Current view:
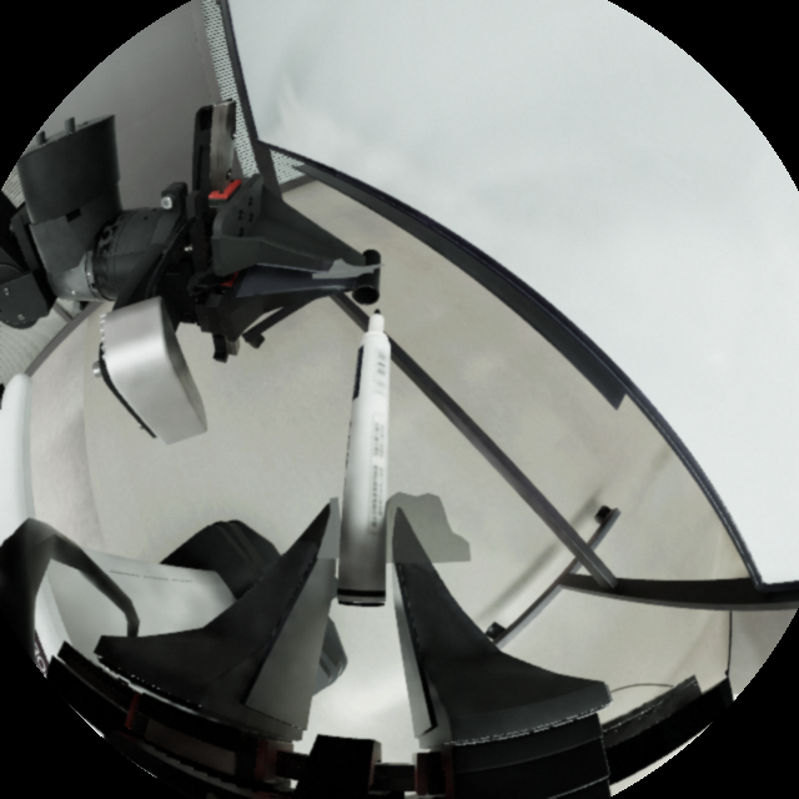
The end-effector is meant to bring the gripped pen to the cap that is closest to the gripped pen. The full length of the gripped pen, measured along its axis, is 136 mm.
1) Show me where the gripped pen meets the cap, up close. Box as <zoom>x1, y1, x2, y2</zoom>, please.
<zoom>320, 260, 450, 390</zoom>
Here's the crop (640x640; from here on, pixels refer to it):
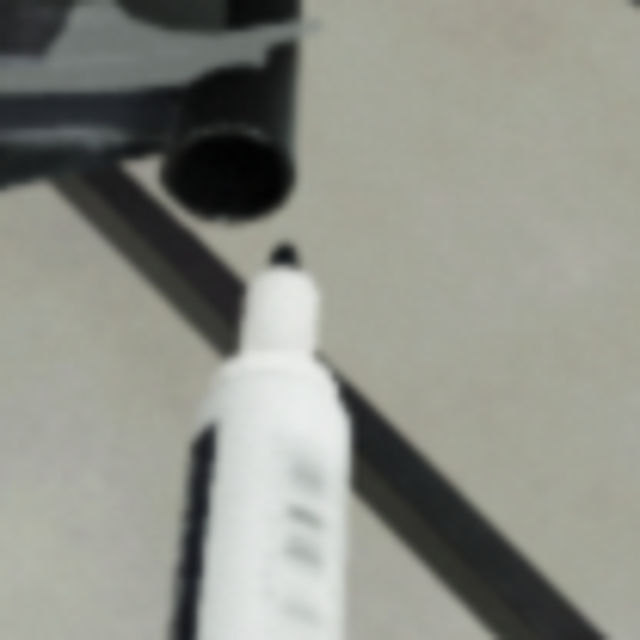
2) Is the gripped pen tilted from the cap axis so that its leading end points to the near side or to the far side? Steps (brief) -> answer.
If it were straight, the gripped pen would be seen about 44° from end-on
It's seen about 40° from end-on
Its tail end leans 44 - 40 = 4° to the near side, so its leading end points to the far side
Final answer: far side
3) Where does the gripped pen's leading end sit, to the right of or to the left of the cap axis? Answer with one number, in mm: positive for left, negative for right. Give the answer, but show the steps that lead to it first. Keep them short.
Leading end at (285,246), cap at (228,177)
Gap along the axis ≈ 2.8 mm
Pushed straight in, it lands at (287,228)
Its miss has a component of 63.8 px right
Scale that way ≈ 9.35 px/mm
Offset = 63.8 / 9.35 = 6.8 mm
Final answer: -6.8
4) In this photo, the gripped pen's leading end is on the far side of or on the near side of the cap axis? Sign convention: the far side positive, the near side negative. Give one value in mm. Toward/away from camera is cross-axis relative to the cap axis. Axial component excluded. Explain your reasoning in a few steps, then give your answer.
Leading end at (285,246), cap at (228,177)
Gap along the axis ≈ 2.8 mm
Pushed straight in, it lands at (287,228)
Its miss has a component of 45.1 px to the far side
Scale that way ≈ 6.79 px/mm
Offset = 45.1 / 6.79 = 6.6 mm
Final answer: 6.6
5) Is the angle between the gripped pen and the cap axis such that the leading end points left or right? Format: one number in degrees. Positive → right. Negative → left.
0
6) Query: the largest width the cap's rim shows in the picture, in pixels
111 px
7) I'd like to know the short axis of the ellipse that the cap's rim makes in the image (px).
81 px
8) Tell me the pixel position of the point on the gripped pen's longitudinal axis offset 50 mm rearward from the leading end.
(256,620)
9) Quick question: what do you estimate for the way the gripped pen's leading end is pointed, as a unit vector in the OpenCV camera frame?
[0.00, -0.83, 0.55]
